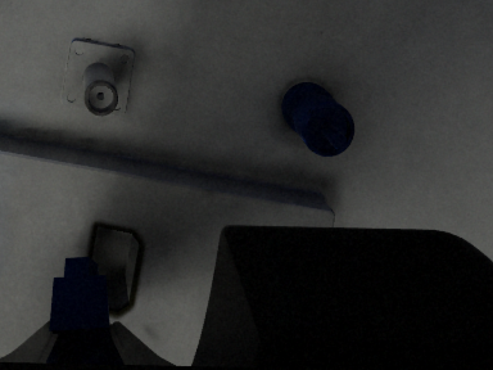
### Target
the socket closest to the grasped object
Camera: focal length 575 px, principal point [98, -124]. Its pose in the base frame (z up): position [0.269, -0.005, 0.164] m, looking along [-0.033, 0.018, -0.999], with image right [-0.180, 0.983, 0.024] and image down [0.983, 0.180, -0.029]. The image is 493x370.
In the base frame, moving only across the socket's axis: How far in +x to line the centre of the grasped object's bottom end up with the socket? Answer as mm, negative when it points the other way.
-2.8
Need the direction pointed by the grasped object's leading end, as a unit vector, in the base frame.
[-0.01, 0.01, -1.00]
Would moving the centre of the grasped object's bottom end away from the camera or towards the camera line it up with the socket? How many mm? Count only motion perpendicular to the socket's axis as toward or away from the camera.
1.2 mm towards
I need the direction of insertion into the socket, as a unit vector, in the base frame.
[0.00, 0.00, -1.00]
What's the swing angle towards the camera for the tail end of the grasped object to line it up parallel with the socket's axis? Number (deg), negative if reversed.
1
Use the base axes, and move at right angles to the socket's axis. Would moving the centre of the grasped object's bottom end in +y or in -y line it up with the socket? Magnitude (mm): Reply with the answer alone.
7.0 mm +y
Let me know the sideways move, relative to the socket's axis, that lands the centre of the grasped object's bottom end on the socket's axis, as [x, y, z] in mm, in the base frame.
[-2.8, 7.0, 0.0]
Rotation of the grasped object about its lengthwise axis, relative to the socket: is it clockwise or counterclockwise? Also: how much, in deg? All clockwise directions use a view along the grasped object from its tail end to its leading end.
14° counterclockwise
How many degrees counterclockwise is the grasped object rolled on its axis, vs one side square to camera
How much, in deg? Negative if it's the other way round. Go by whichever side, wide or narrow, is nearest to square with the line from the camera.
4
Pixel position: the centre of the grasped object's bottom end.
[83, 291]
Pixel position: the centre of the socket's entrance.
[112, 270]
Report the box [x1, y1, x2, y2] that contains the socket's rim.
[85, 228, 138, 311]
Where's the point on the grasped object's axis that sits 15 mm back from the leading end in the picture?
[82, 339]
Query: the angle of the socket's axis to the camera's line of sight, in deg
33
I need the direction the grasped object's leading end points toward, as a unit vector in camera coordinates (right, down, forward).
[-0.02, 0.02, 1.00]
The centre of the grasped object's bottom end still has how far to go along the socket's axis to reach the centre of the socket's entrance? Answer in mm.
5.3 mm
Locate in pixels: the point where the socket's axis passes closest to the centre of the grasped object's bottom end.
[113, 284]
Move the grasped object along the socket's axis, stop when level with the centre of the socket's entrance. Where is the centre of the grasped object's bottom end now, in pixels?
[83, 276]
